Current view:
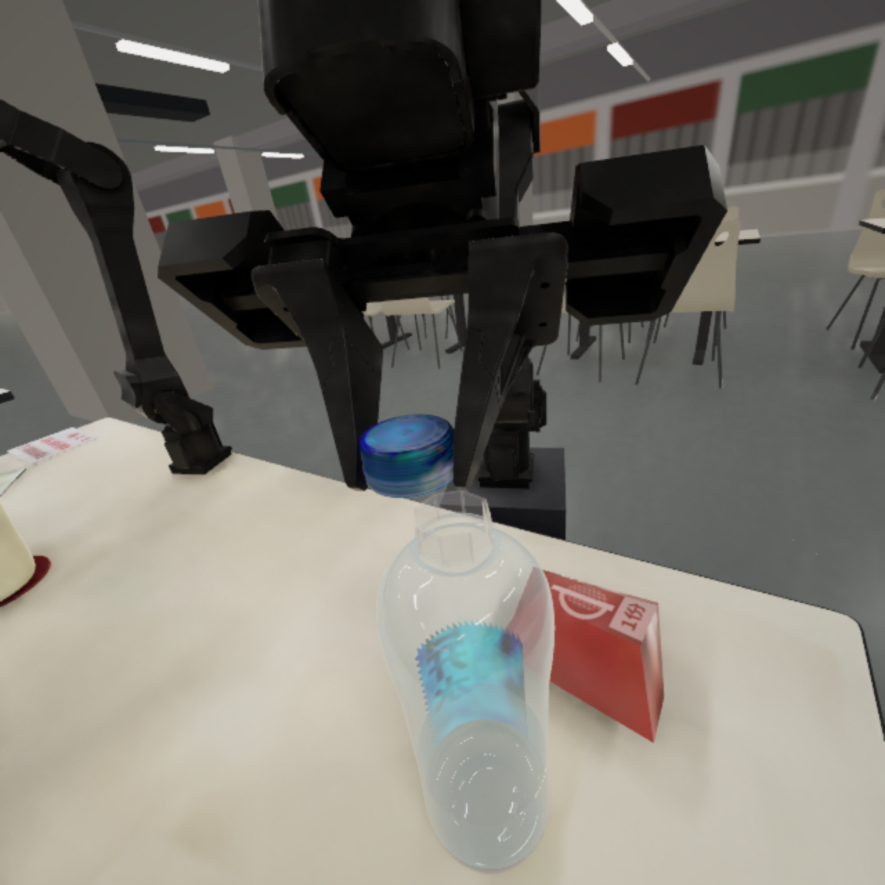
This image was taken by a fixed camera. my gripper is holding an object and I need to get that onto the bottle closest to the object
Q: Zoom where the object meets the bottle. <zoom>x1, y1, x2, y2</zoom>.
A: <zoom>310, 380, 530, 600</zoom>
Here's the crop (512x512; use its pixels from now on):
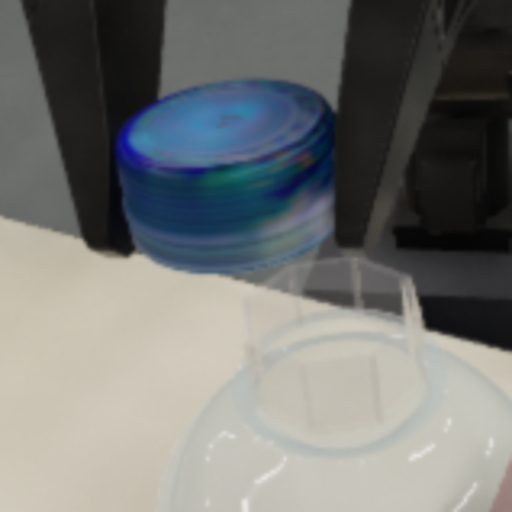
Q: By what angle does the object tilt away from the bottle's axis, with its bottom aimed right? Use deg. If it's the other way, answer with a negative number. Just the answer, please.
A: 0
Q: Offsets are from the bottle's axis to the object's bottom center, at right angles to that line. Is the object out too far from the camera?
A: Yes
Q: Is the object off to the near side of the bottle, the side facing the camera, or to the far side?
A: far
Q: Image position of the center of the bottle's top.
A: [328, 307]
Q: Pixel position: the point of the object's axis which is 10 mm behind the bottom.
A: [229, 154]
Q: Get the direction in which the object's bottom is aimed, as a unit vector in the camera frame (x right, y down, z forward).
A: [0.12, 0.89, 0.45]
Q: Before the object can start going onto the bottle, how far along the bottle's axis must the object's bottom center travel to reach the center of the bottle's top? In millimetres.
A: 12.3 mm
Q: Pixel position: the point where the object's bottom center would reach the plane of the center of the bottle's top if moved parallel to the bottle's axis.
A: [251, 281]
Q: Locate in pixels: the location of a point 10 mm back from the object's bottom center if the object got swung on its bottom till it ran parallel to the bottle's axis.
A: [229, 154]
